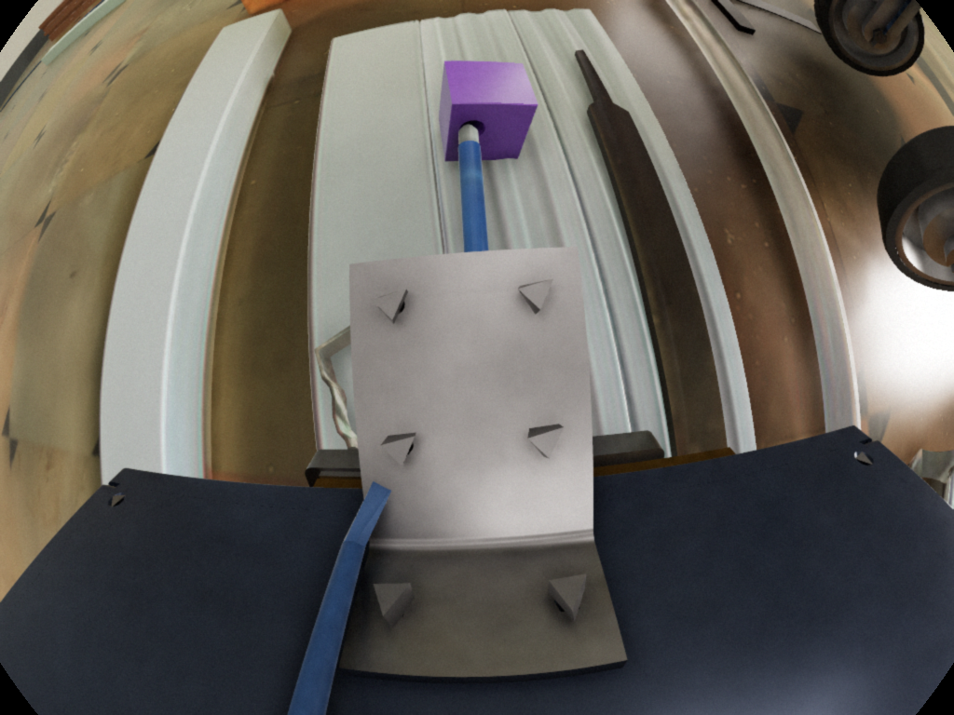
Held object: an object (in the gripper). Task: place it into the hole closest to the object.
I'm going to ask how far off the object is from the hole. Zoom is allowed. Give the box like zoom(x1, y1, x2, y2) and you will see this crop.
zoom(410, 80, 520, 190)
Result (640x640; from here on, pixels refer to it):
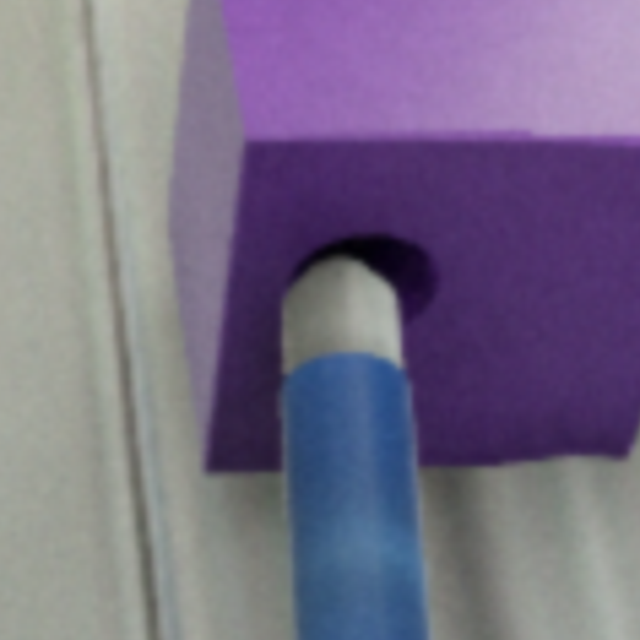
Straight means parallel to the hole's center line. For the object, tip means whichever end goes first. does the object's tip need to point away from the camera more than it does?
yes
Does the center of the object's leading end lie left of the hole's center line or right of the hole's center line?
left
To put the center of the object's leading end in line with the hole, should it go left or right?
right
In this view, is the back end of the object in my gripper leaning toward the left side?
Yes
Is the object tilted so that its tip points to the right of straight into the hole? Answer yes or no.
yes
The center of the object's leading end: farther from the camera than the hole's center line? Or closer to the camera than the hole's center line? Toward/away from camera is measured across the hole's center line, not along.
closer
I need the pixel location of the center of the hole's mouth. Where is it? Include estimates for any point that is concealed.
[362, 287]
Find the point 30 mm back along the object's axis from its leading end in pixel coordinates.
[358, 578]
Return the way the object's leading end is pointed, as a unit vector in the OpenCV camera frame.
[-0.06, -0.99, 0.11]
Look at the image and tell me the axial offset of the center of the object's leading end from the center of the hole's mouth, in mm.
3 mm
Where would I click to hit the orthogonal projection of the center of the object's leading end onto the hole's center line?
[366, 308]
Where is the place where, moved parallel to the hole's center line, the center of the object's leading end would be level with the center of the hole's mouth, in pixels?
[333, 255]
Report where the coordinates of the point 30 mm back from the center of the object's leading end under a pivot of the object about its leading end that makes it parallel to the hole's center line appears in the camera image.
[393, 560]
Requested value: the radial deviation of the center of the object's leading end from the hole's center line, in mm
5 mm
